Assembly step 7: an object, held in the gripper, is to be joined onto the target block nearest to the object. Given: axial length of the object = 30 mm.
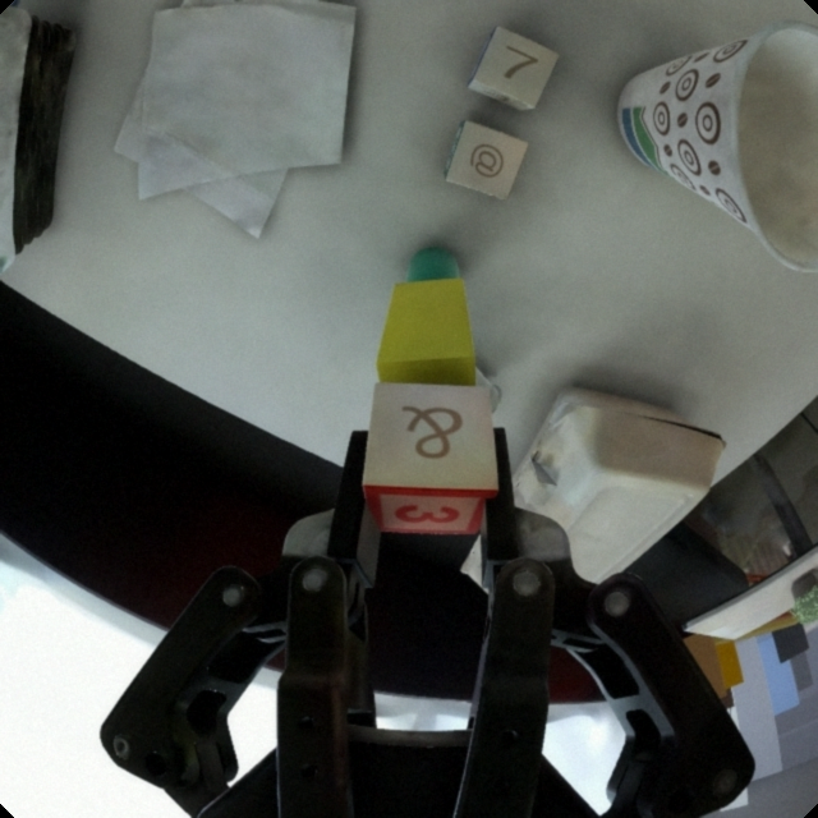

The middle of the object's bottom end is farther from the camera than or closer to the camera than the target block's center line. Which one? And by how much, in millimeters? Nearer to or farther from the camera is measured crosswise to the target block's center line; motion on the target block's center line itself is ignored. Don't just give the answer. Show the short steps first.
Leading end at x=429, y=417, target block at x=429, y=399
Gap along the axis ≈ 8.0 mm
Pushed straight on, it lands at x=429, y=399
Its miss has a component of 0.8 px farther from the camera
Scale that way ≈ 2.55 px/mm
Offset = 0.8 / 2.55 = 0.3 mm
Answer: farther, 0.3 mm
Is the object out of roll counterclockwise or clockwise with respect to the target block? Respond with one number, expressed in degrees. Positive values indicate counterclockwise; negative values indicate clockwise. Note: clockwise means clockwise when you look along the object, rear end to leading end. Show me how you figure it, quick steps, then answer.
Across its leading end, its midline runs from x=377, y=415 to x=480, y=419
Matched to the target block, that would run from x=378, y=419 to x=481, y=414
So it's rolled about 9° clockwise
Answer: -9
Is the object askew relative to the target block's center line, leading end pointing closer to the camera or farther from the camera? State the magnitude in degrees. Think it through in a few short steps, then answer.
Leading end at x=429, y=417
30 mm back along its center line: x=427, y=514
If it were straight, that would be at x=426, y=501
The difference has a component of 15.1 px farther from the camera
At about 2.34 px/mm, that's 15.1 / 2.34 = 6.5 mm
Its rear end leans asin(6.5 / 30) = 13° that way, so its leading end points closer to the camera
Answer: closer, 13°
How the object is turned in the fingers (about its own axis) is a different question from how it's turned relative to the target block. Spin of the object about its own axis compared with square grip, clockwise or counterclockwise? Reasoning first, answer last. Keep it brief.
Across its leading end, its midline runs from x=377, y=415 to x=480, y=419
Square in the fingers, that would run from x=378, y=418 to x=481, y=415
So it's rolled about 7° clockwise
Answer: clockwise
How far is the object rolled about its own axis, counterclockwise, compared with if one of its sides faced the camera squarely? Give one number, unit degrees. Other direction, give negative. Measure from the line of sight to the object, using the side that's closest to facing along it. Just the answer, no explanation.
-3
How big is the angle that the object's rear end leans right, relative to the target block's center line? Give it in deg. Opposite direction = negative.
+1
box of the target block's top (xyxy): [374, 356, 477, 435]
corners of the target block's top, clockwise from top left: x=374, y=363, x=475, y=356, x=477, y=430, x=390, y=435
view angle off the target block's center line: 39°
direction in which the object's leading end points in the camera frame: [0.04, -0.80, 0.60]
